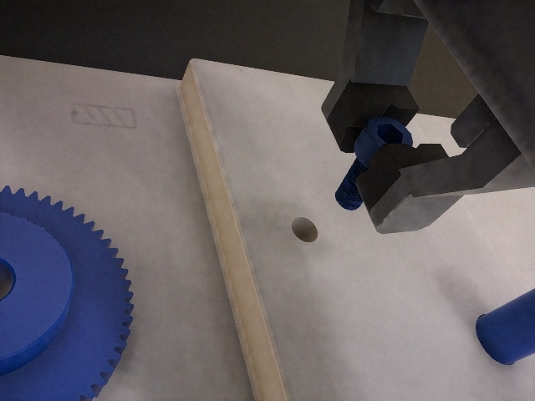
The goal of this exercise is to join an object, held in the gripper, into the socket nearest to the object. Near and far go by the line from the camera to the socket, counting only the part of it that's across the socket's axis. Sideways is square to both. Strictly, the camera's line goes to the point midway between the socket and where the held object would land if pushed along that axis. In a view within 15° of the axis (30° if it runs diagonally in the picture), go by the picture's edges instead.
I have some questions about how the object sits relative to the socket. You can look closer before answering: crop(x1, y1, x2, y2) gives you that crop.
crop(280, 110, 440, 270)
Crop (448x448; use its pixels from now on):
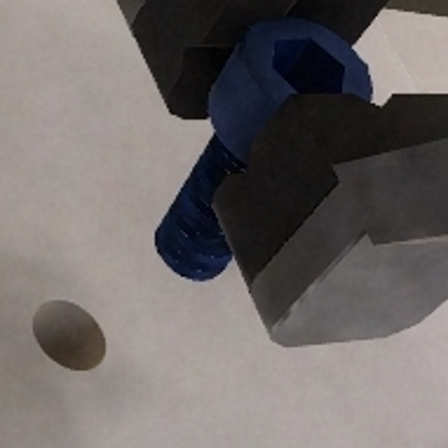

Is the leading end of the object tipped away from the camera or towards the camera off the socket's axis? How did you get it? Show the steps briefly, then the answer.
Leading end at (189, 251)
20 mm back along its center line: (272, 131)
If it were straight, that would be at (300, 130)
The difference has a component of 16.3 px towards the camera
At about 5.89 px/mm, that's 16.3 / 5.89 = 2.8 mm
Its upper end leans asin(2.8 / 20) = 8° that way, so its leading end points away from the camera
So: Away

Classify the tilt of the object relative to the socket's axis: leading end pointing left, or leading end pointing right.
Right

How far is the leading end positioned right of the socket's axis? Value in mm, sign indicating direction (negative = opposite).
3.5

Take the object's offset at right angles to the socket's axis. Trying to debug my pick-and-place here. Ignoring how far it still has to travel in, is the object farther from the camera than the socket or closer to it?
Farther
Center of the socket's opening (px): (70, 334)
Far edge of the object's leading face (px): (207, 229)
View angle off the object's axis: 43°
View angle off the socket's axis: 45°
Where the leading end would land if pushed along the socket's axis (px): (119, 325)
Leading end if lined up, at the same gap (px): (137, 257)
